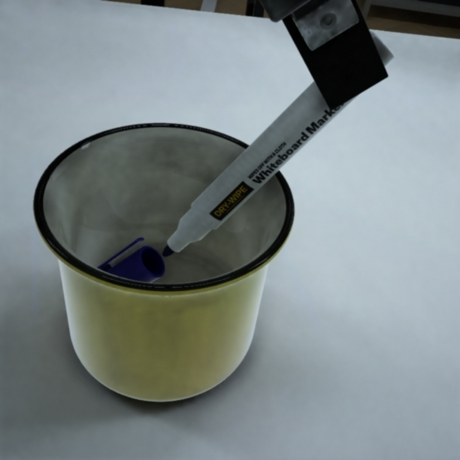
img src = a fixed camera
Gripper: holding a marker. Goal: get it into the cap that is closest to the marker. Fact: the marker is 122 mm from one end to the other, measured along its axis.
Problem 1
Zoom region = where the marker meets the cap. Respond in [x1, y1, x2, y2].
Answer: [110, 180, 210, 280]
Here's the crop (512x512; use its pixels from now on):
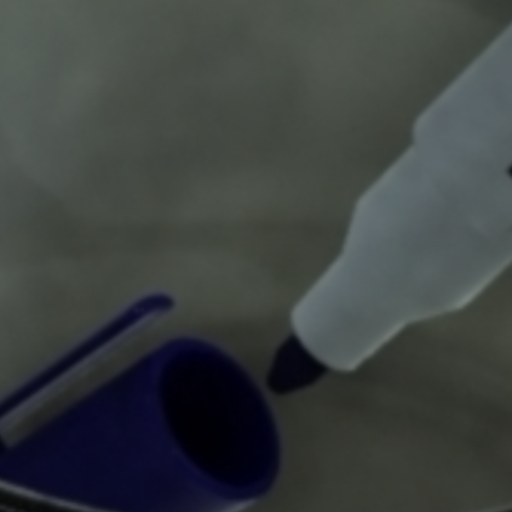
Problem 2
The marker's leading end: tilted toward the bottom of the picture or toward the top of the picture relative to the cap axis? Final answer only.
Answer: down
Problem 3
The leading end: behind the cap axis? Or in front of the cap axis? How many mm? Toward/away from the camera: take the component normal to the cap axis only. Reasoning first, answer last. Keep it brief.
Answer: Leading end at x=272, y=389, cap at x=217, y=417
Gap along the axis ≈ 4.6 mm
Pushed straight in, it lands at x=235, y=412
Its miss has a component of 17.9 px away from the viewer
Scale that way ≈ 6.9 px/mm
Offset = 17.9 / 6.9 = 2.6 mm
So: 2.6 mm behind
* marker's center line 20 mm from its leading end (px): x=417, y=246
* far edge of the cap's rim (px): x=255, y=393
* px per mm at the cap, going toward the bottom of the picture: 11.6
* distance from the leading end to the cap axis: 2.6 mm
